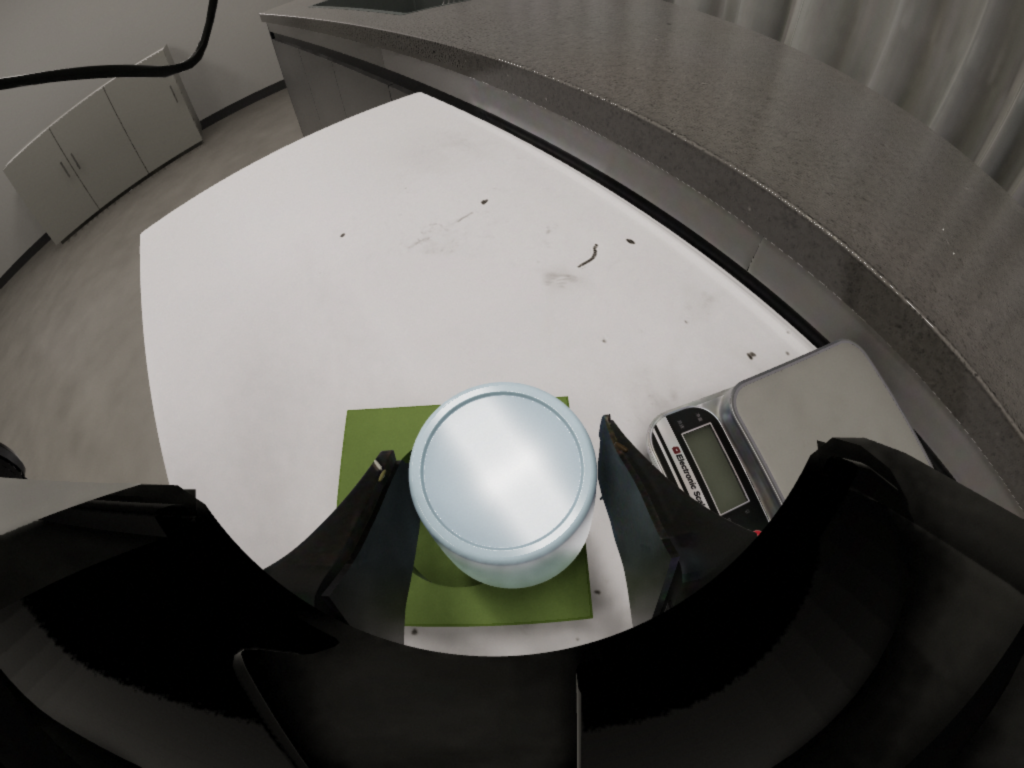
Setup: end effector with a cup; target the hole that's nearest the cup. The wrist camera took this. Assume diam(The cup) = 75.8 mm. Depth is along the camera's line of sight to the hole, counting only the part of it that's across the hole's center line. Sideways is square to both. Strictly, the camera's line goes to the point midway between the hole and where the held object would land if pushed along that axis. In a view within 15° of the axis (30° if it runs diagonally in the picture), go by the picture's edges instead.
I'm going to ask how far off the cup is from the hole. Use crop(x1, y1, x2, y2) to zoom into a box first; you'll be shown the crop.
crop(260, 230, 770, 740)
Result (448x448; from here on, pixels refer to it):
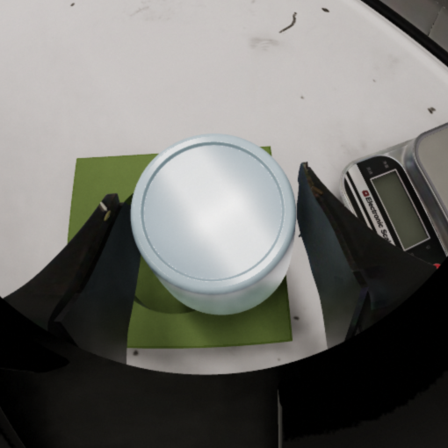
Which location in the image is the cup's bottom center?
x=221, y=243
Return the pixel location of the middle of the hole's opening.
x=174, y=242
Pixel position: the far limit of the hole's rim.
x=154, y=181
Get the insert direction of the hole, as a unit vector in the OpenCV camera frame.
[0.04, 0.51, 0.86]
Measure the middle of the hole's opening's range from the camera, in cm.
22.2 cm
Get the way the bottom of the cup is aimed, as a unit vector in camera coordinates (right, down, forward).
[0.04, 0.41, 0.91]
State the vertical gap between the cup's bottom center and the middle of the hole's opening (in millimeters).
13
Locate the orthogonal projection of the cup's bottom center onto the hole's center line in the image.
x=170, y=236
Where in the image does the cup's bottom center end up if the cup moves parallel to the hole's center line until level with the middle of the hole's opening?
x=222, y=249
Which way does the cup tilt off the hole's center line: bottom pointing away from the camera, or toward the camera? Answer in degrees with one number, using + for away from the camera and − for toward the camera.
7
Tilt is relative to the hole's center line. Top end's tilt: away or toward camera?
toward
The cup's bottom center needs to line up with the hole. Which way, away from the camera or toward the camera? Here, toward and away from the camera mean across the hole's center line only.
away
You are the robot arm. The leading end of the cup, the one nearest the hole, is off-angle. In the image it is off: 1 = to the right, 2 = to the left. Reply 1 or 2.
1
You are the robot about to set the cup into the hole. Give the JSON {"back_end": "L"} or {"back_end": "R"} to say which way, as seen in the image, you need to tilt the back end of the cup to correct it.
{"back_end": "R"}
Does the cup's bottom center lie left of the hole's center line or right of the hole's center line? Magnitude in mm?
24 mm right
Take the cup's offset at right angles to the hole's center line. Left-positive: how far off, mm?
-24 mm
